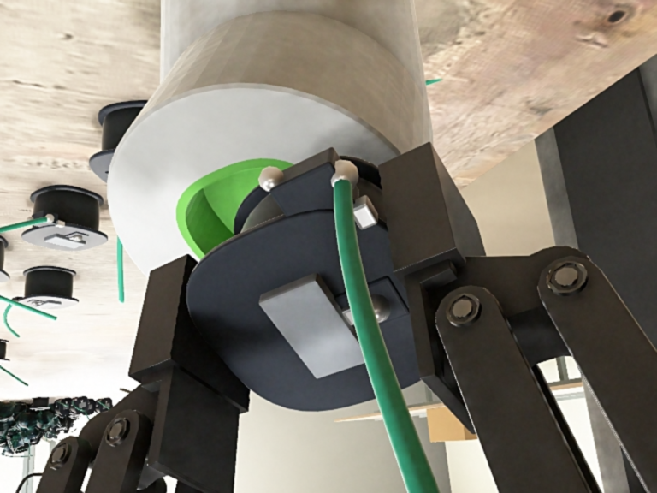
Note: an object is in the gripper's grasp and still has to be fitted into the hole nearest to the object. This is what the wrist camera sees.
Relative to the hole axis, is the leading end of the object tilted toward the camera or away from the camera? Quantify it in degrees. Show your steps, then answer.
If it were straight, the object would be seen about 42° from end-on
It's seen about 34° from end-on
Its rear end leans 42 - 34 = 8° toward the camera, so its leading end points away from the camera
Answer: away, 8°
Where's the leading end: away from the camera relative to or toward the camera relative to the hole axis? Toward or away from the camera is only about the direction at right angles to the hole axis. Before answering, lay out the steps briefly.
Leading end at (330, 241), hole at (267, 235)
Gap along the axis ≈ 15.8 mm
Pushed straight in, it lands at (340, 187)
Its miss has a component of 64.8 px toward the camera
Scale that way ≈ 3.8 px/mm
Offset = 64.8 / 3.8 = 17.1 mm
Answer: toward
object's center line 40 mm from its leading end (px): (301, 427)
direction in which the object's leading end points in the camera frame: [0.09, -0.56, 0.82]
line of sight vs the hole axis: 43°
